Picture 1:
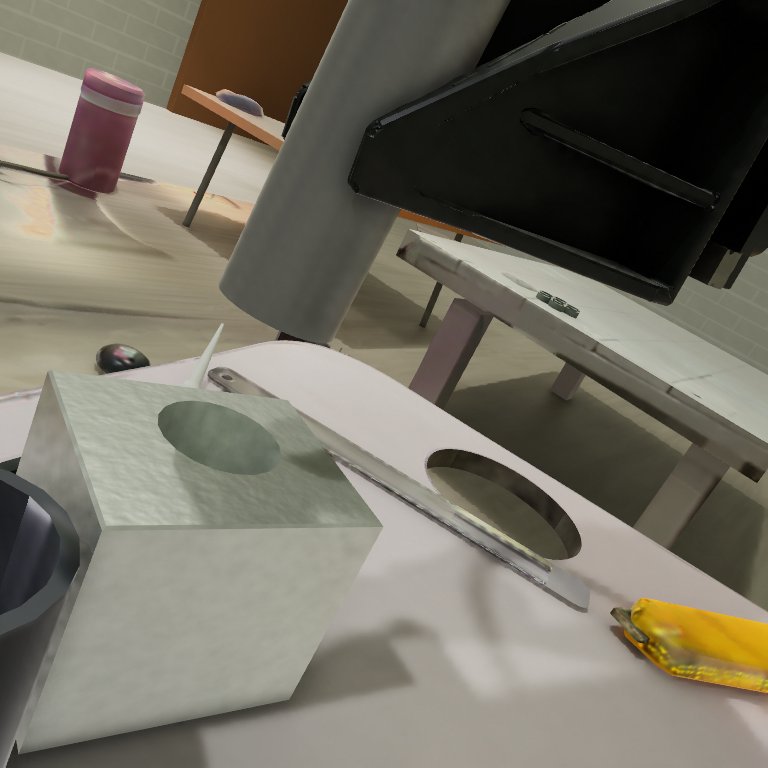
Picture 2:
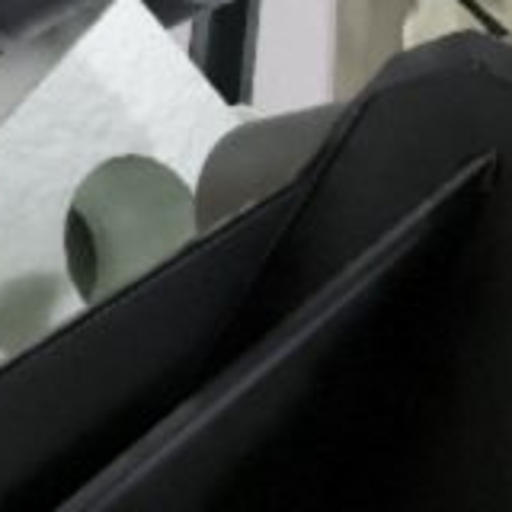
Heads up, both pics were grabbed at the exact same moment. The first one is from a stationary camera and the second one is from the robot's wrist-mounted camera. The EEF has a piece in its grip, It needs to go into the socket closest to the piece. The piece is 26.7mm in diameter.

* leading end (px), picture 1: [277, 310]
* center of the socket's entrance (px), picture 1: [221, 435]
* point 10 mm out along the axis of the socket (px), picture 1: [236, 399]
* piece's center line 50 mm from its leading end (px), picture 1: [386, 88]
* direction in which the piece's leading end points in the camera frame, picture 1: [-0.47, 0.84, 0.27]
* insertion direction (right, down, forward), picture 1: [-0.42, 0.84, 0.33]
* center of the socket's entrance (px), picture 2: [139, 241]
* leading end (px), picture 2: [269, 214]
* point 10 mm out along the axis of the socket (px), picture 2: [175, 233]
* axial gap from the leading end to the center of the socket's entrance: 33.2 mm
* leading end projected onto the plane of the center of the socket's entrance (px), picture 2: [136, 241]
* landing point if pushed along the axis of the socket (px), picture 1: [224, 436]
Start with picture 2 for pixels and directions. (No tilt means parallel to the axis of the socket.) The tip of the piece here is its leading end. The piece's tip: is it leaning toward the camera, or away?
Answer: away
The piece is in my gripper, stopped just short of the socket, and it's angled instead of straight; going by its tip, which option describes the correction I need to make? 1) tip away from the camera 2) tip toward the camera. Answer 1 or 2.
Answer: 2
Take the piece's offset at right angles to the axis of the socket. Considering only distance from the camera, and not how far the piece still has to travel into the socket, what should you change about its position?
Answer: Move it farther from the camera
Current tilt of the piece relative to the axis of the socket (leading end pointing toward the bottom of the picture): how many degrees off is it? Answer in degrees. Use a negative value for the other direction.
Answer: -3
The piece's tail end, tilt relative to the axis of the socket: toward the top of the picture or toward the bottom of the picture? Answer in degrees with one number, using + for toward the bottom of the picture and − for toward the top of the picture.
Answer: 3
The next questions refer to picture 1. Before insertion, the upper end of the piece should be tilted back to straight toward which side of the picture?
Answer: Left
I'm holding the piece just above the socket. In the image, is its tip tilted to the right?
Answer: No
